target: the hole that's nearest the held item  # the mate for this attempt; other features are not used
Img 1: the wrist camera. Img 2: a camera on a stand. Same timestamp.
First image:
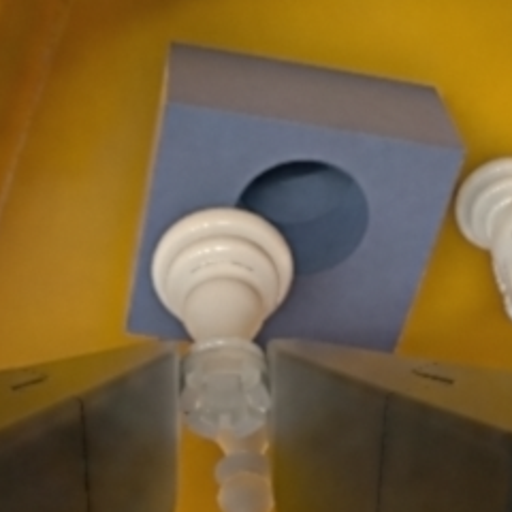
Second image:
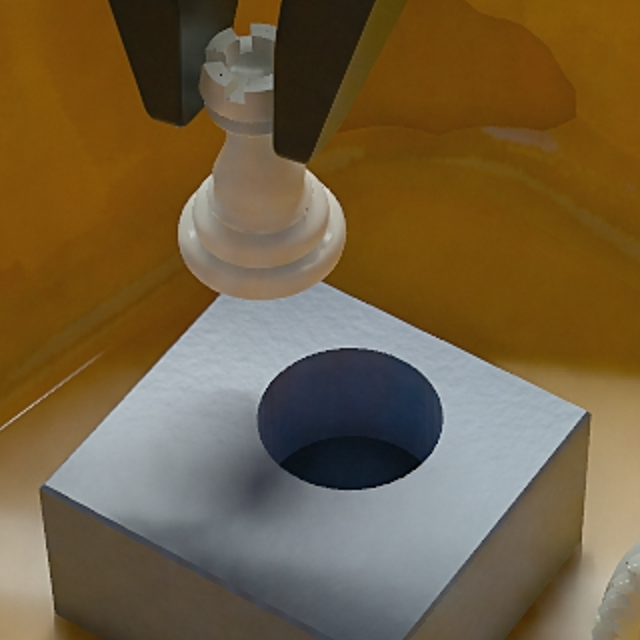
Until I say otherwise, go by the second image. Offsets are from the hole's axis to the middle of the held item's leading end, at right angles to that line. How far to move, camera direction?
9.7 mm toward the camera.
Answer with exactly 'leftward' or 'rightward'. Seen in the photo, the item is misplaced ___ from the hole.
leftward
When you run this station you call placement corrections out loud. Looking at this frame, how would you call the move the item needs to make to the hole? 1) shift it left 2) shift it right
2
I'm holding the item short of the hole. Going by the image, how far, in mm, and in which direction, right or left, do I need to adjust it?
9.3 mm, right
